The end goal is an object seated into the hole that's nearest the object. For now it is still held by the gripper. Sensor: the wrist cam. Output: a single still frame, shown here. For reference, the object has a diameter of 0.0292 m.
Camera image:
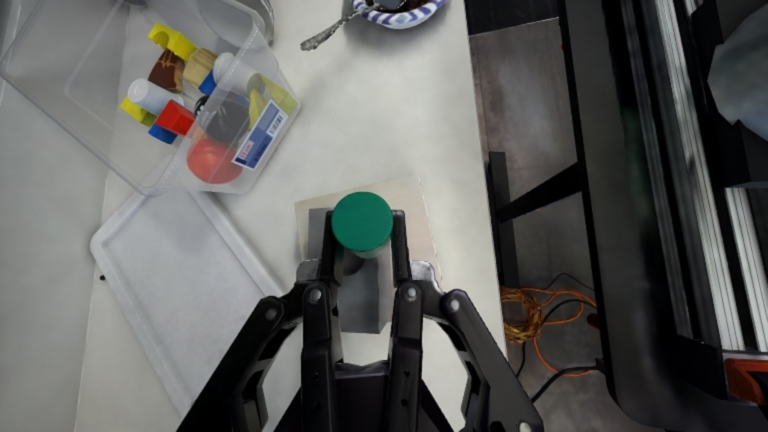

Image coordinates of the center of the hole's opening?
x=344, y=253
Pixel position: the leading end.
x=367, y=237
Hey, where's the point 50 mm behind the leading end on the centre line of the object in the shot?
x=363, y=224
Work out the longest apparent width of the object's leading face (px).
41 px
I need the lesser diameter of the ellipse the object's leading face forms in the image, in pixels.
40 px
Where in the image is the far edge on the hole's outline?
x=323, y=252
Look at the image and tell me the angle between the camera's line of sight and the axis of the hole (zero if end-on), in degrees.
21 degrees
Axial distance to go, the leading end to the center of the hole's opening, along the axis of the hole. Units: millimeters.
5.4 mm
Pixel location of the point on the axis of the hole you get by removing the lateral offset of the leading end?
x=341, y=253
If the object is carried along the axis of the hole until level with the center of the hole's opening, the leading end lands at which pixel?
x=369, y=238
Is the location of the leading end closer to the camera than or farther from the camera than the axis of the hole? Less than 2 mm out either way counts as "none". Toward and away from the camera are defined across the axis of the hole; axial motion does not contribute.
closer
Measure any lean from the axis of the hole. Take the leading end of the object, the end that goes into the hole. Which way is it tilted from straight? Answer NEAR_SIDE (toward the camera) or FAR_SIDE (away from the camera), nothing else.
FAR_SIDE
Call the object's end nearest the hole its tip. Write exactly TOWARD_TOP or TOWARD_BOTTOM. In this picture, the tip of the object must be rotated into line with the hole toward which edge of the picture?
TOWARD_TOP
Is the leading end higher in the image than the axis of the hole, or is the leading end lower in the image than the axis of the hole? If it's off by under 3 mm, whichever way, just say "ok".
higher
